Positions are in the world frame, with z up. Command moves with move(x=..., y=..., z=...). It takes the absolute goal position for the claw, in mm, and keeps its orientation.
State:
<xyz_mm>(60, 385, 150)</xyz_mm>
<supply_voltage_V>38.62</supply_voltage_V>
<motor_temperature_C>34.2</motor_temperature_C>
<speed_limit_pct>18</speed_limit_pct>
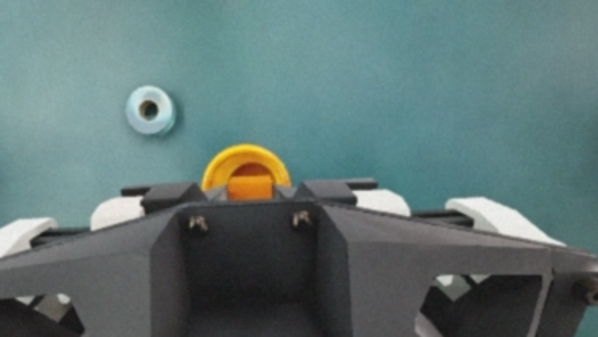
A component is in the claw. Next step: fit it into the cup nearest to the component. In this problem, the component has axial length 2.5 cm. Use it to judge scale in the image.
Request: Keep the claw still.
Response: move(x=60, y=385, z=150)
